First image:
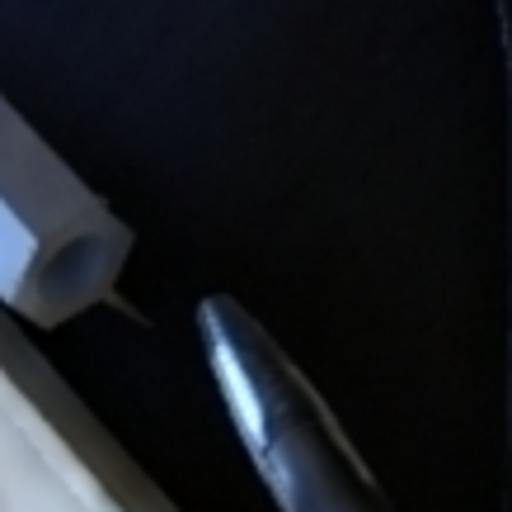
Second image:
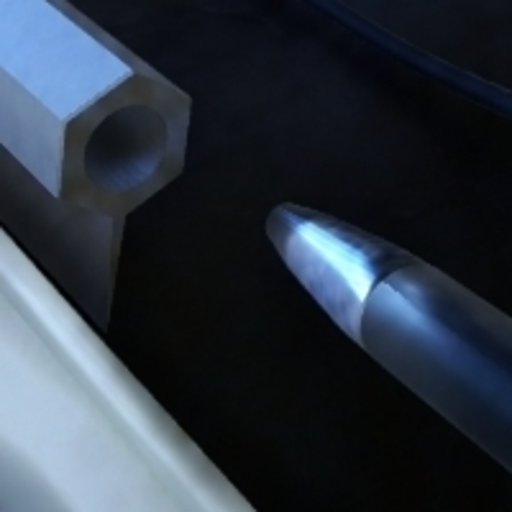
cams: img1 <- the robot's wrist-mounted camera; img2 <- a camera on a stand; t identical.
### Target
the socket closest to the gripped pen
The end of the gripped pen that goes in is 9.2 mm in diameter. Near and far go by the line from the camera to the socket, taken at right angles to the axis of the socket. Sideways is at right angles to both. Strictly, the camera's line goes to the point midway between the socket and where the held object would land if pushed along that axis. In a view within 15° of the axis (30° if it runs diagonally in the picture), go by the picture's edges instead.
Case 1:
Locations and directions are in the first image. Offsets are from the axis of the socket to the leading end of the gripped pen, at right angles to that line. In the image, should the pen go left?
Yes
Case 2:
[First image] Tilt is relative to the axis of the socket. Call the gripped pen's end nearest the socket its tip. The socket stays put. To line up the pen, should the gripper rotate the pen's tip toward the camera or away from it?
Rotate the tip 9° toward the camera.
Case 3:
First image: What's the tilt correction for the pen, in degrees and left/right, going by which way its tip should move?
10° left
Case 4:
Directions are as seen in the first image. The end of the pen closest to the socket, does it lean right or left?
It leans right.
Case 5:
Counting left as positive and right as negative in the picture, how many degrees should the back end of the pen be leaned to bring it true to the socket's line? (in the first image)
-10°
